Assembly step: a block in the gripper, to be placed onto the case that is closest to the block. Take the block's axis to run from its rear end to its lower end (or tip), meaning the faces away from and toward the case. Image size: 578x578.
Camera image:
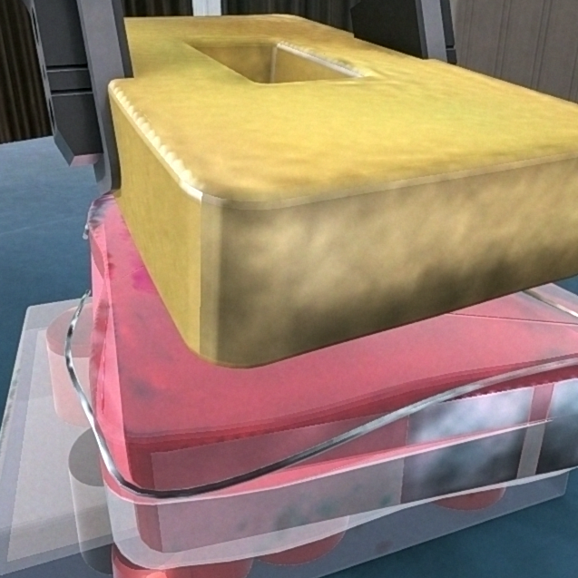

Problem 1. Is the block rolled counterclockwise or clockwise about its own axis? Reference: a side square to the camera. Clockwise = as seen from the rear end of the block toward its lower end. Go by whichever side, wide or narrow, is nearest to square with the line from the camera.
Counterclockwise

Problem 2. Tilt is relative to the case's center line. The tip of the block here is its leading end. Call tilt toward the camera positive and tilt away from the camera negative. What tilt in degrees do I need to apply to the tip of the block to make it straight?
+11°

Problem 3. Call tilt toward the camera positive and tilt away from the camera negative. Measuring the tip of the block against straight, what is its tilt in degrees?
-11°

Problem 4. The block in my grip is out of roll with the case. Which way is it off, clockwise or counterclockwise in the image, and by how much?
Counterclockwise, by 8°.

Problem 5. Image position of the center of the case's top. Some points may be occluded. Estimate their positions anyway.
[265, 236]

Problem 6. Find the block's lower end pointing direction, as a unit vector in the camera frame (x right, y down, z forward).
[-0.04, 0.85, 0.53]

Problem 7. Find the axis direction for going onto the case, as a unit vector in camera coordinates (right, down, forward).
[0.04, 0.94, 0.35]

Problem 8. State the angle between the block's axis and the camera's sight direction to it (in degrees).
67

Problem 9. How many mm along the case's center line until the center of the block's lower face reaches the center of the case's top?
16.2 mm

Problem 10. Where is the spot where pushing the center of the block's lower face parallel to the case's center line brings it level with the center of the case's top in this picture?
[264, 235]
